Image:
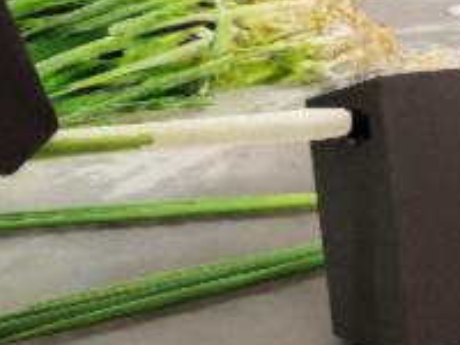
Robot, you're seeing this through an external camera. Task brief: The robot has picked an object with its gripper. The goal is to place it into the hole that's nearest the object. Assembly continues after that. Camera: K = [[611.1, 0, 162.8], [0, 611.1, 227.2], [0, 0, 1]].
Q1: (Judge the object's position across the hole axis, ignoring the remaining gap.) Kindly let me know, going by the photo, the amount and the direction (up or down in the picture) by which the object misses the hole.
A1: Up, 2 mm

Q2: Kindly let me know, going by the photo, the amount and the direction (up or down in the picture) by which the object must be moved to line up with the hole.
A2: Down, 2 mm

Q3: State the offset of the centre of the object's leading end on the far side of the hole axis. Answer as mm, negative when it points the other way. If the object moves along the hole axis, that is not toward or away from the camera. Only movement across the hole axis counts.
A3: -1

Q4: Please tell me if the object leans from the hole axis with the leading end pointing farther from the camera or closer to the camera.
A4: closer

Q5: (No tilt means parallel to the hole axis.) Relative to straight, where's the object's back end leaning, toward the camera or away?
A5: It's leaning away from the camera.

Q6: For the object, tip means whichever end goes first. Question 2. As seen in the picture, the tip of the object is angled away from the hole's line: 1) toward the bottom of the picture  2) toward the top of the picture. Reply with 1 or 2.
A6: 1

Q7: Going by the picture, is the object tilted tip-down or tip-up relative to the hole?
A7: tip-down

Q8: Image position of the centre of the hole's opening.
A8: (357, 128)

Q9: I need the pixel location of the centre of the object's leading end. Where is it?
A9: (349, 121)

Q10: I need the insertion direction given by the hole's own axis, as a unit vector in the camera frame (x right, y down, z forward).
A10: [0.94, -0.16, 0.31]

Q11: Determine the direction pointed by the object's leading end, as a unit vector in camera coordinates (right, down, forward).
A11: [0.96, -0.12, 0.25]

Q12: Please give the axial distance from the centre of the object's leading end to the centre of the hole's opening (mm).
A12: 2 mm

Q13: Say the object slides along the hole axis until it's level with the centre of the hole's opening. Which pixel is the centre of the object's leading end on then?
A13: (359, 120)

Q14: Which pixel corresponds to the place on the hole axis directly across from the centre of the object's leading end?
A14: (348, 129)
